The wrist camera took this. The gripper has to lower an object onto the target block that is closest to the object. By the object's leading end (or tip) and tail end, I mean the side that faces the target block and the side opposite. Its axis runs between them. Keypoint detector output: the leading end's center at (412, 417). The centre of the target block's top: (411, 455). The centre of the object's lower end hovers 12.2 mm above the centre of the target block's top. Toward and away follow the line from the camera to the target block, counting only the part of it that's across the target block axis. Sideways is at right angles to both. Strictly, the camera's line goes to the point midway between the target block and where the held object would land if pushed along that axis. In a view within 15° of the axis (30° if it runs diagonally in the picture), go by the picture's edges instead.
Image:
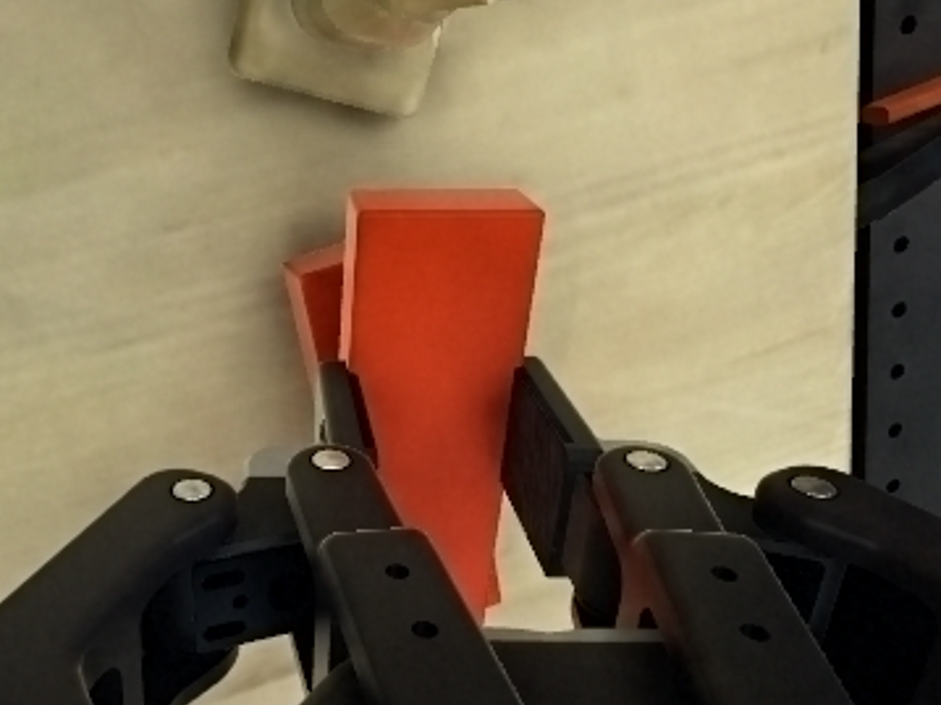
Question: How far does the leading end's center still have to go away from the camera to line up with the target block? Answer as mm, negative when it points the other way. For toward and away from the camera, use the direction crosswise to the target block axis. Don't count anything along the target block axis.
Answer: +14.0

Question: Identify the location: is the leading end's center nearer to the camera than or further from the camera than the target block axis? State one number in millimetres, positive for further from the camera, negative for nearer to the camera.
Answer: -14.0

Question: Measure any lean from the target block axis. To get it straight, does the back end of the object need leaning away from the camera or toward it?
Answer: Away from the camera

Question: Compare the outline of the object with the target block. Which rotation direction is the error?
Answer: Clockwise

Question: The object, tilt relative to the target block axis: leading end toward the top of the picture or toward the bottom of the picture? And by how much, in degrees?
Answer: 13° up

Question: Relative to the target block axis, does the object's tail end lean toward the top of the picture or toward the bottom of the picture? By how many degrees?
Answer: 13° down

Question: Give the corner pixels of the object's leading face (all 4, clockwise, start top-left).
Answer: (347, 187), (521, 186), (464, 602), (325, 603)

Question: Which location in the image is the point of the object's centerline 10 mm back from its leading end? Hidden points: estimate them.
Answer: (422, 444)

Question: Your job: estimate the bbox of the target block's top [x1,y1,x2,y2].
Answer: [298, 230, 505, 648]

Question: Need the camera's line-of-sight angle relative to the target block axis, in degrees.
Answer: 33

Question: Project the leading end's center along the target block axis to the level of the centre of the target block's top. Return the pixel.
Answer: (388, 395)

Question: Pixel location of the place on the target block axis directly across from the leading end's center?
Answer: (435, 481)
